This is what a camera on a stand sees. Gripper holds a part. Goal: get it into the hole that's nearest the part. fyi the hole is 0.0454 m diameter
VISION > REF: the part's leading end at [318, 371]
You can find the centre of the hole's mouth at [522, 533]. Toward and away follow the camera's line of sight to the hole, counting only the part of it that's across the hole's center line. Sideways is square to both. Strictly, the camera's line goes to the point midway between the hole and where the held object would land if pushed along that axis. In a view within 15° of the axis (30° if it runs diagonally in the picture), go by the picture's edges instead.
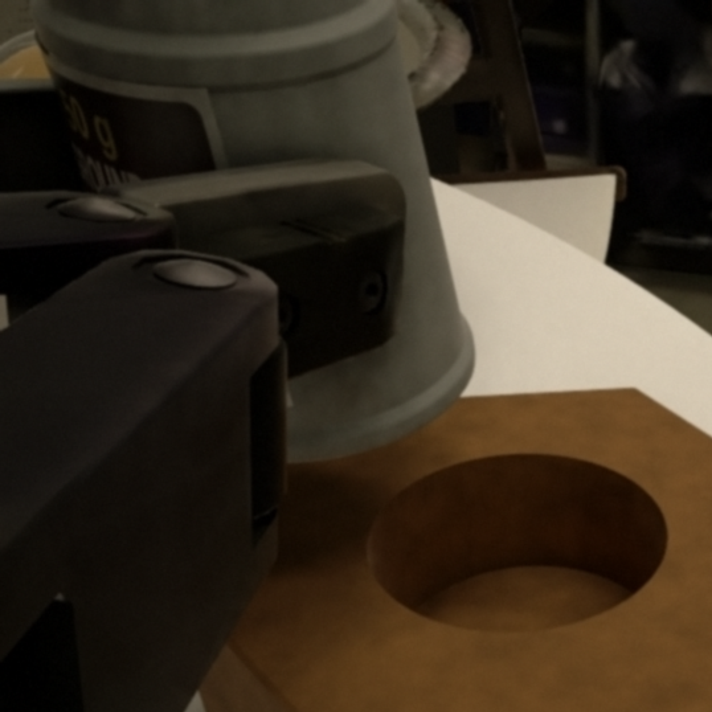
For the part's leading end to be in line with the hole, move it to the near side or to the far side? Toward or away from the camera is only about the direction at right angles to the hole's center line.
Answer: Near side
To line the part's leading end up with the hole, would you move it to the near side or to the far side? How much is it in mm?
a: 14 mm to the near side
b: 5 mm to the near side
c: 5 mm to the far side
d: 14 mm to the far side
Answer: a
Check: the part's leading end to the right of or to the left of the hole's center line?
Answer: Left
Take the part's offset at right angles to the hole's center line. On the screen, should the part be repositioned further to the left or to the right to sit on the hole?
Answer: It should be repositioned further to the right.
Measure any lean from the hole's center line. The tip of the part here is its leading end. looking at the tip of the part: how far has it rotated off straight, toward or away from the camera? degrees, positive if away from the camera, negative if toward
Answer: +4°
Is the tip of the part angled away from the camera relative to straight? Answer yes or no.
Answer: yes
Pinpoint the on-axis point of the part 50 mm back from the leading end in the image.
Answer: [229, 12]
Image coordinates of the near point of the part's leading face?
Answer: [321, 464]
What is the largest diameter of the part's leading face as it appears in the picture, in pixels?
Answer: 331 px
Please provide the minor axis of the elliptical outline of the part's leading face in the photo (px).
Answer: 171 px
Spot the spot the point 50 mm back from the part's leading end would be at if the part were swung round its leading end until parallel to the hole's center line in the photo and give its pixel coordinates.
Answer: [250, 3]
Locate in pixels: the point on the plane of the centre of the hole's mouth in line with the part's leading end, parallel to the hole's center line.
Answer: [342, 501]
